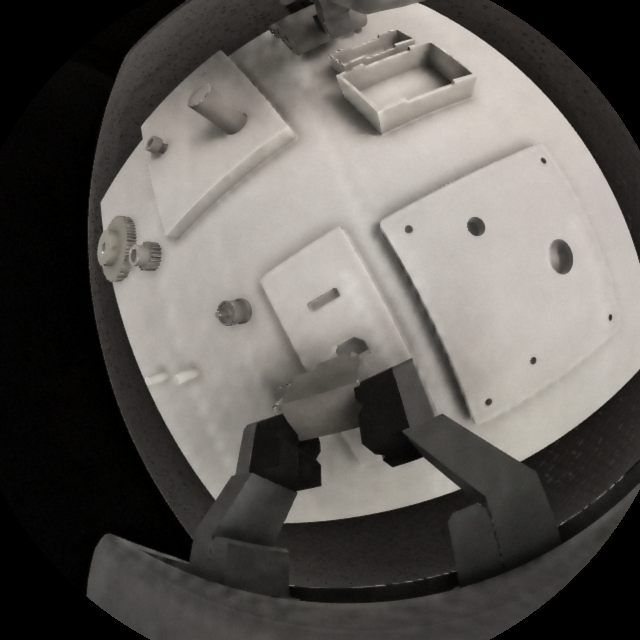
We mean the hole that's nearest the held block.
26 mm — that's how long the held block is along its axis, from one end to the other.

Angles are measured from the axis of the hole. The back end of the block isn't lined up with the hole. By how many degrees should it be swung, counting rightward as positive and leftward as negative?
-7°

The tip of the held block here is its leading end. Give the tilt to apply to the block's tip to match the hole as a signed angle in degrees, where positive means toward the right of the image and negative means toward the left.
+7°

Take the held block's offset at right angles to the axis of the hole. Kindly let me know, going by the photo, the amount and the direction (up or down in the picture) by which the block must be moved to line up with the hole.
Down, 2.8 mm

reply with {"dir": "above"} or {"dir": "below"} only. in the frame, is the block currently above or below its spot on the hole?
{"dir": "above"}

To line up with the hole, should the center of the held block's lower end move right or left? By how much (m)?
0.0035 m left

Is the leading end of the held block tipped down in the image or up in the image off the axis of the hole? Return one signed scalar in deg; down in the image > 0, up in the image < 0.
-8
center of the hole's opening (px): (348,351)
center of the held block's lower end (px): (338,368)
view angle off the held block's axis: 27°
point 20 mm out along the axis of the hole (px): (338,363)
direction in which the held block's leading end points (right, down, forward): [0.18, -0.26, 0.95]
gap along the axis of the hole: 0.0340 m
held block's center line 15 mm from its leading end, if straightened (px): (326,384)
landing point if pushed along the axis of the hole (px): (355,346)
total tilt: 11°
